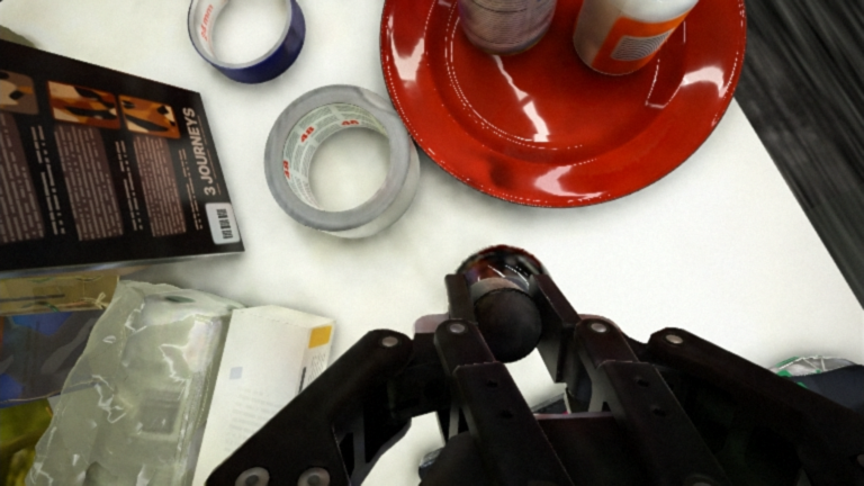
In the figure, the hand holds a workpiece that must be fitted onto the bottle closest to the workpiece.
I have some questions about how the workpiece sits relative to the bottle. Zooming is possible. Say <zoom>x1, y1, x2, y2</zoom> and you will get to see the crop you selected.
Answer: <zoom>400, 210, 560, 370</zoom>
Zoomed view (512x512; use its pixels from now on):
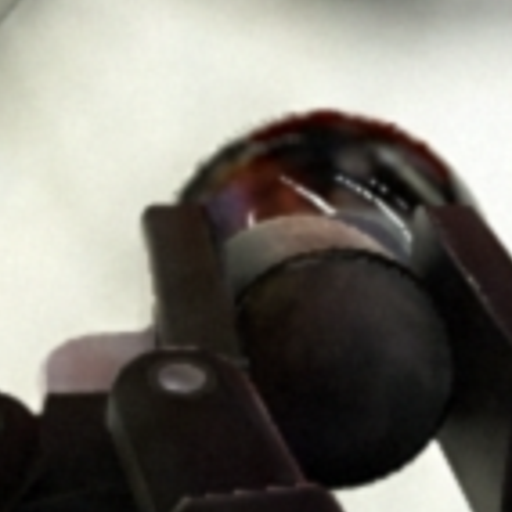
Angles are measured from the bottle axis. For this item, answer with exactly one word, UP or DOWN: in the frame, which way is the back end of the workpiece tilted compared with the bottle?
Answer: DOWN
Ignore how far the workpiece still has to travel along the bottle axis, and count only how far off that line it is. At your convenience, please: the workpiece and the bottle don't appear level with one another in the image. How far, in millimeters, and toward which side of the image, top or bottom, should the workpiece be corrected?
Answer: Toward the top, 2.3 mm
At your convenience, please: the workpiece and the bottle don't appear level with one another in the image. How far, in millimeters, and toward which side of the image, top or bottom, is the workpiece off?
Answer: Toward the bottom, 2.3 mm
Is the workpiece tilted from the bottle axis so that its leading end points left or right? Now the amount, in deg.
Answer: Left, 9°
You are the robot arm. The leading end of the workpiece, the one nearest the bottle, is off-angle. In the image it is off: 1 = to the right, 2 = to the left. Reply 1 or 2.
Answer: 2
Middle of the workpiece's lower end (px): [298, 325]
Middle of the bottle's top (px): [339, 290]
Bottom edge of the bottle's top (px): [340, 369]
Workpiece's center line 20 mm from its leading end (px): [335, 373]
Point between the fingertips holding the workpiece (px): [300, 274]
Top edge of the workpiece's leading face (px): [300, 212]
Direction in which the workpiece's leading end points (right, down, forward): [-0.06, -0.09, 0.99]
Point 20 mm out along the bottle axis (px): [348, 298]
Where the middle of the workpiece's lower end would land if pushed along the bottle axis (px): [289, 306]
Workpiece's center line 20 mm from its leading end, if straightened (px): [304, 339]
